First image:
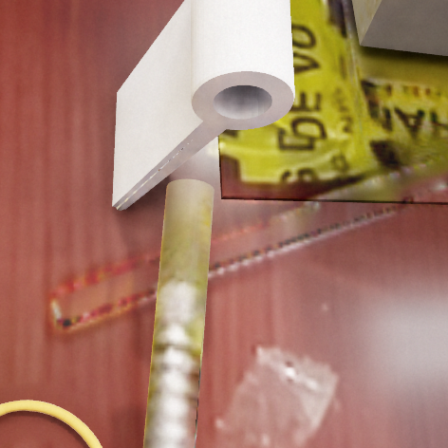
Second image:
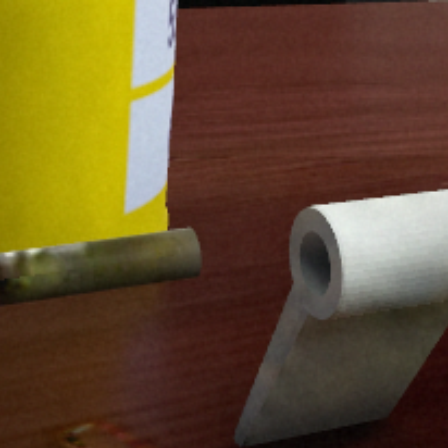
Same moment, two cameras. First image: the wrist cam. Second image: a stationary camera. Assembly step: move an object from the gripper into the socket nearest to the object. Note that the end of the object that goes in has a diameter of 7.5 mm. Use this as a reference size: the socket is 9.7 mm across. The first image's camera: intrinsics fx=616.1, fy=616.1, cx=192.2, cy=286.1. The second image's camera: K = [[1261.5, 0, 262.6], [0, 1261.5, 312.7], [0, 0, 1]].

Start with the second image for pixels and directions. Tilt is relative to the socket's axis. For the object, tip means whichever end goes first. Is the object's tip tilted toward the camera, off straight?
Yes.
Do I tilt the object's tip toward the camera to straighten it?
No.
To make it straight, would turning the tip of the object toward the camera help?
No
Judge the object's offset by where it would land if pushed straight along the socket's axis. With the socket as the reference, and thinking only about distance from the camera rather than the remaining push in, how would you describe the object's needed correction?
Closer to the camera
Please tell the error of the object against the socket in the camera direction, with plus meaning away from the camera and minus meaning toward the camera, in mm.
+7 mm
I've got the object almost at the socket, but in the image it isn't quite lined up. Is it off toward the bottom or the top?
top
